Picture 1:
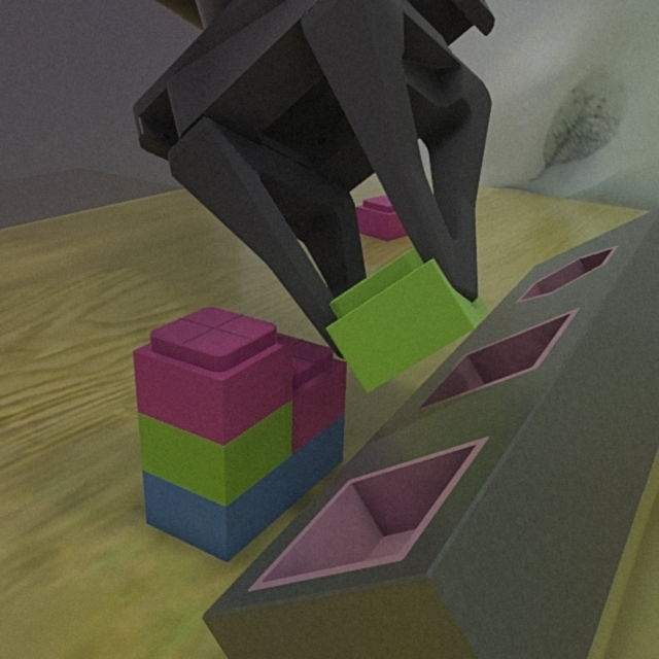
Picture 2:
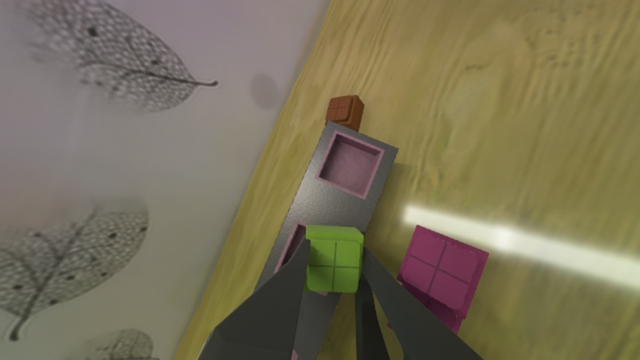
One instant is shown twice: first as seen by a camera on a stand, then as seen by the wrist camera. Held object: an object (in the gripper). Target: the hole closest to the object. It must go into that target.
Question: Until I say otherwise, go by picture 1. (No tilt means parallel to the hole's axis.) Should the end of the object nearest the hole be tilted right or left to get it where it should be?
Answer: left

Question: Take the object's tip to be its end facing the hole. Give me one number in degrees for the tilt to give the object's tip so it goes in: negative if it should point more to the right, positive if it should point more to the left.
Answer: +2°

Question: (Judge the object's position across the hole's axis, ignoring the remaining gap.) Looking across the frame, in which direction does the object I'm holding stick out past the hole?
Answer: To the left.

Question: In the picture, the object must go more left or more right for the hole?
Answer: More right

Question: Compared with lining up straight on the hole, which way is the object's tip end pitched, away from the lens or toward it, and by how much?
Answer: Toward the lens, 6°

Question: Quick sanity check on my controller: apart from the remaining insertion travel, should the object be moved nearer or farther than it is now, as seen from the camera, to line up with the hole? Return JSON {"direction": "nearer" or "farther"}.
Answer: {"direction": "farther"}

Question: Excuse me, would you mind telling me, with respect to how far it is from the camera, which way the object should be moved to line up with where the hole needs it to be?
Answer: Farther from the camera

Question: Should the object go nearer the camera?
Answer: No
